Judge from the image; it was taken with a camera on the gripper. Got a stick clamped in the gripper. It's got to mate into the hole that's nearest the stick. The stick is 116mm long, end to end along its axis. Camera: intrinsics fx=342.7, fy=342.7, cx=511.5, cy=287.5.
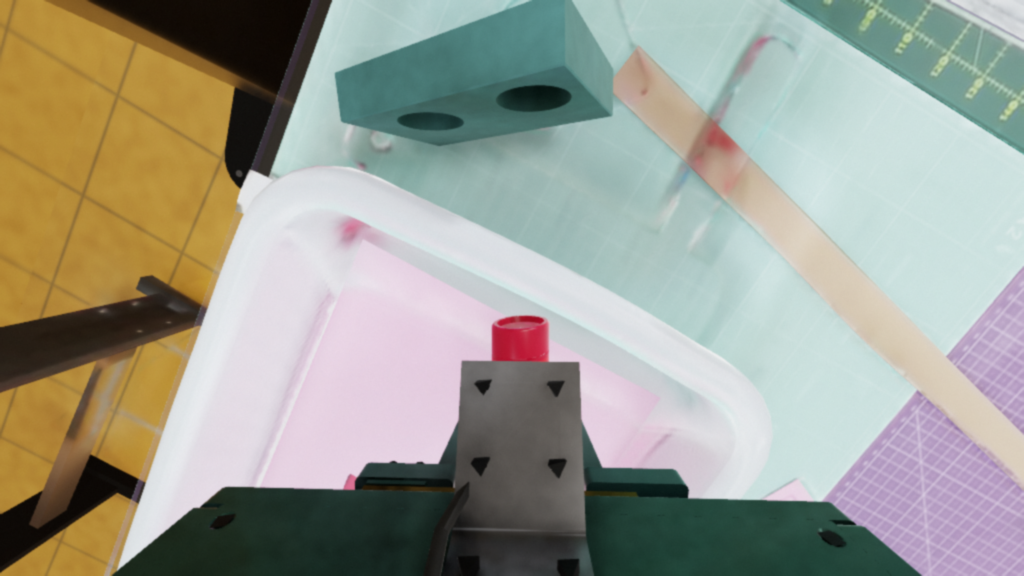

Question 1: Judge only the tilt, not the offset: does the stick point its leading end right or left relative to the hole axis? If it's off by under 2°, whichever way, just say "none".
none
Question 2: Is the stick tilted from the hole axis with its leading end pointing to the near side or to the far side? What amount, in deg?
far side, 4°
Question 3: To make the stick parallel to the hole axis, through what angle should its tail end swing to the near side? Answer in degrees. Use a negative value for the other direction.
-4
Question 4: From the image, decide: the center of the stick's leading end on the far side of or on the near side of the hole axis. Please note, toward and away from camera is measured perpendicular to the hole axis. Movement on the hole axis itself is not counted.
far side
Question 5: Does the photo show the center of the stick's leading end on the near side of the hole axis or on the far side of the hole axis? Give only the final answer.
far side
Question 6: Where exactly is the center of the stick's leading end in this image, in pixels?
[520, 321]
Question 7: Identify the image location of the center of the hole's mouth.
[533, 99]
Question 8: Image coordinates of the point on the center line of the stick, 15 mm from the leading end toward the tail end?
[521, 351]
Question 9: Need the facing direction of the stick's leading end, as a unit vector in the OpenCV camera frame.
[-0.05, -0.99, -0.14]
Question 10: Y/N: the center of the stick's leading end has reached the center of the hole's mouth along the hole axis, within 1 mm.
no
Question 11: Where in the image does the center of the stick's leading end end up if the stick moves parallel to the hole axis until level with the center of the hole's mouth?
[512, 107]
